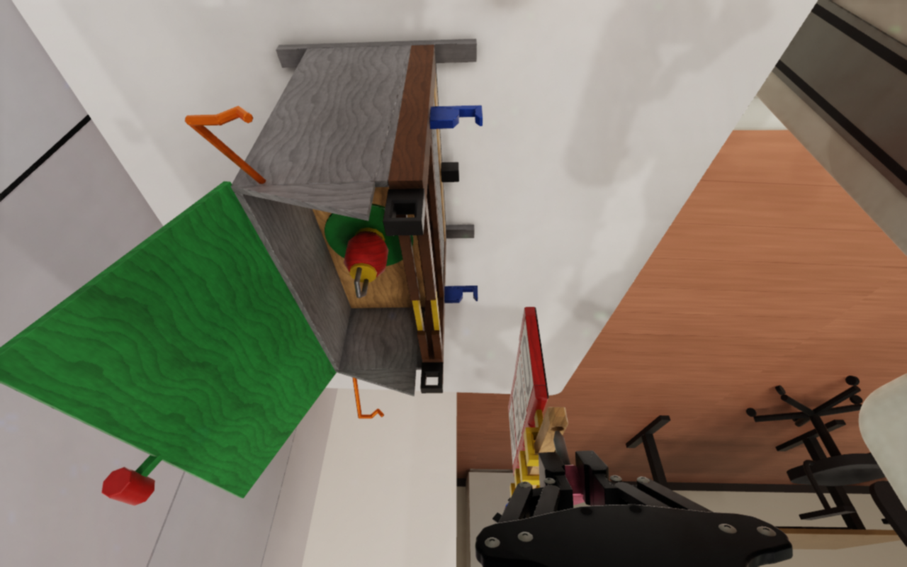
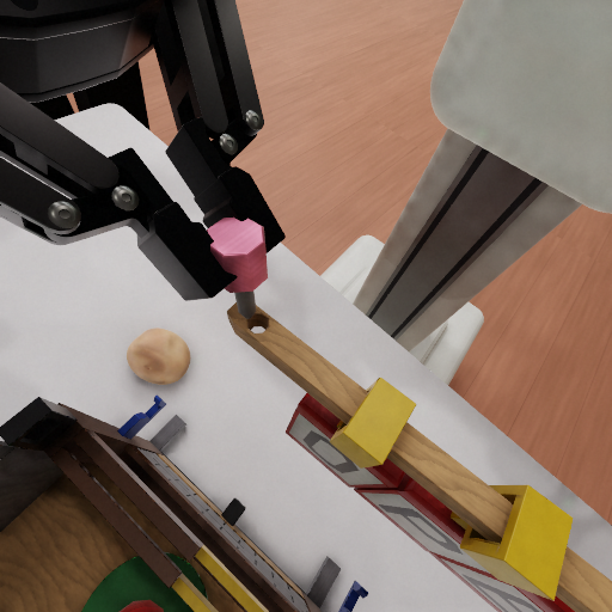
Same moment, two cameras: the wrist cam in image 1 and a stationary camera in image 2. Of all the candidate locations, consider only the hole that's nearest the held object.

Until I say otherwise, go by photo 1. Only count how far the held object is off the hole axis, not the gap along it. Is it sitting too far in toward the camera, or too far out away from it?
Too far in toward the camera
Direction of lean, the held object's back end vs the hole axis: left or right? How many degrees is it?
4° right
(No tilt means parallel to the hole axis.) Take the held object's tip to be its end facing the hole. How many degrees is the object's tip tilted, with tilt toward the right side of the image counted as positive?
-4°
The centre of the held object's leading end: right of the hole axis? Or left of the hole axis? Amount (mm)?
0 mm
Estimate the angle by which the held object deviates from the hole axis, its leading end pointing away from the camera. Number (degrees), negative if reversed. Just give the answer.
8
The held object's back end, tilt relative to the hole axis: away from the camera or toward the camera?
toward
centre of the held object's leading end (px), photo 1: [556, 431]
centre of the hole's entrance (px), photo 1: [557, 428]
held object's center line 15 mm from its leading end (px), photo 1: [563, 461]
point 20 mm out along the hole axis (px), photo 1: [563, 471]
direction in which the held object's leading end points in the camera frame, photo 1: [-0.03, -0.68, 0.73]
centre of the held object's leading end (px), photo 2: [248, 316]
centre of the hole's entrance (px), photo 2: [258, 323]
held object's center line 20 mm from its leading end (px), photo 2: [240, 271]
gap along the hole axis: 2 mm
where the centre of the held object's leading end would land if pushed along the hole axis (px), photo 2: [248, 319]
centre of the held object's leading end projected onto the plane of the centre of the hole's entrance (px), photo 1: [556, 426]
